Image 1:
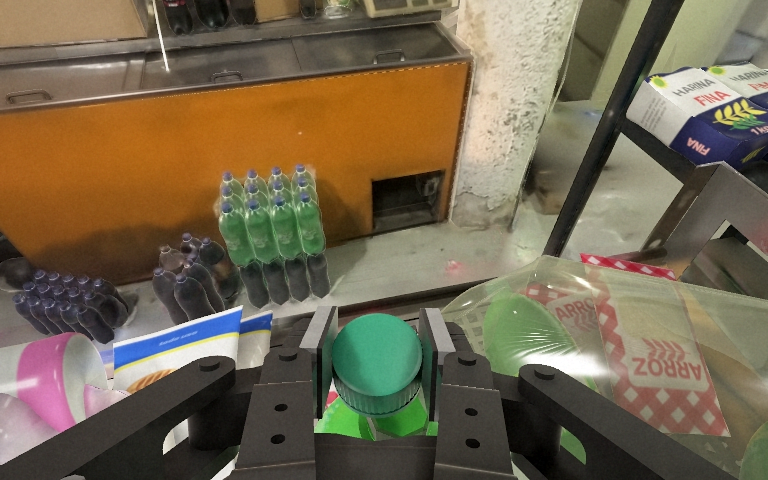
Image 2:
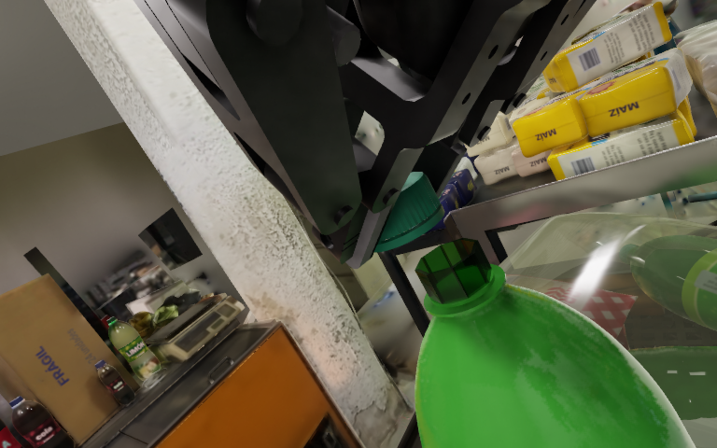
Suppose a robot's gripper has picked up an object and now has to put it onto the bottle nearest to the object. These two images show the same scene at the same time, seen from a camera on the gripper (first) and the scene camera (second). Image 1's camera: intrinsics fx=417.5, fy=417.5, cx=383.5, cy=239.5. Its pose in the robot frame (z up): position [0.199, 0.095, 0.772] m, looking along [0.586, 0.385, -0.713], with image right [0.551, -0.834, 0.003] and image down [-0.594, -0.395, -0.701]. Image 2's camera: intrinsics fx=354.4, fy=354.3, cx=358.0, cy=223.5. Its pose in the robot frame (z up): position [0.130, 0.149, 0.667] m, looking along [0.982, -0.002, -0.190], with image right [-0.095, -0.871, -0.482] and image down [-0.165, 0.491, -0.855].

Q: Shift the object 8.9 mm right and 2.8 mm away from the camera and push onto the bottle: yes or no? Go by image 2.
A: Yes. It's already straight, so go ahead.
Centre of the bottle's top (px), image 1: (400, 404)
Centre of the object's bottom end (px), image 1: (377, 373)
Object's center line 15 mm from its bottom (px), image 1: (377, 352)
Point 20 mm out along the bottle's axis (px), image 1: (402, 380)
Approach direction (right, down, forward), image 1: [0.00, 0.70, 0.71]
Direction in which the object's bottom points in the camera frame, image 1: [0.01, 0.68, 0.73]
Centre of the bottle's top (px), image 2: (445, 255)
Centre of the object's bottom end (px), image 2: (404, 229)
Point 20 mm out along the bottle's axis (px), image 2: (422, 210)
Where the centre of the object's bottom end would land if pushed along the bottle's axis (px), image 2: (425, 268)
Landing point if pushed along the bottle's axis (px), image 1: (378, 394)
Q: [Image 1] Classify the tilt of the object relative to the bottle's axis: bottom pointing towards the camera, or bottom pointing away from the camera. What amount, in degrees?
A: Away, 1°
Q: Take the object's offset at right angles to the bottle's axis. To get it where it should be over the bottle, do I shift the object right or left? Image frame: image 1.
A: right
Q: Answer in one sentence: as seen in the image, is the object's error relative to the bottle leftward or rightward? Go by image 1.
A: Its error is leftward.
